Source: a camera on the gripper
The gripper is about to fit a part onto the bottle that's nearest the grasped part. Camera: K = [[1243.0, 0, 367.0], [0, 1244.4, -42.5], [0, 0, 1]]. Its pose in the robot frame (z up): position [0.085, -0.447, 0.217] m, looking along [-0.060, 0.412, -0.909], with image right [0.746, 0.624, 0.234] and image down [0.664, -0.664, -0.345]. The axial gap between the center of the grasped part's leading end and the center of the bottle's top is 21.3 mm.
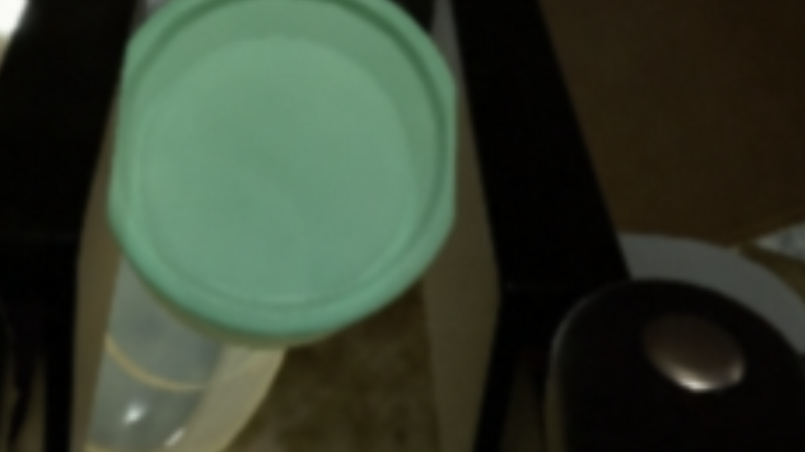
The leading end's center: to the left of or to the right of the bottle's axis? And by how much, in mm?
right, 3.1 mm

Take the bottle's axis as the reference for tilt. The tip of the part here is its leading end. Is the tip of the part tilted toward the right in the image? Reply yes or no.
yes

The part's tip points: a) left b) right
b

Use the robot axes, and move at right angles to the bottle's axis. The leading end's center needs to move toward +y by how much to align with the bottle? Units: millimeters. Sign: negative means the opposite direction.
-5.6

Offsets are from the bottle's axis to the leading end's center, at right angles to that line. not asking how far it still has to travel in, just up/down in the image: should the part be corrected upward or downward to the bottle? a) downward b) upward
a

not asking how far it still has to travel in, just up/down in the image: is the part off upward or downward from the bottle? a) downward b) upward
b

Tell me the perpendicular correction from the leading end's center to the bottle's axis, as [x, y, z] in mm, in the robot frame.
[0.6, -5.6, 0.0]

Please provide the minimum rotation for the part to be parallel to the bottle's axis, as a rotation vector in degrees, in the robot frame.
[-5, 5, 0]
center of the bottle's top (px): (198, 279)
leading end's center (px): (269, 192)
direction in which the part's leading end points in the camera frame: [-0.12, 0.34, 0.93]
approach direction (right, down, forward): [-0.23, 0.35, 0.91]
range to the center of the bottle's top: 12.3 cm
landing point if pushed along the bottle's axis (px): (233, 230)
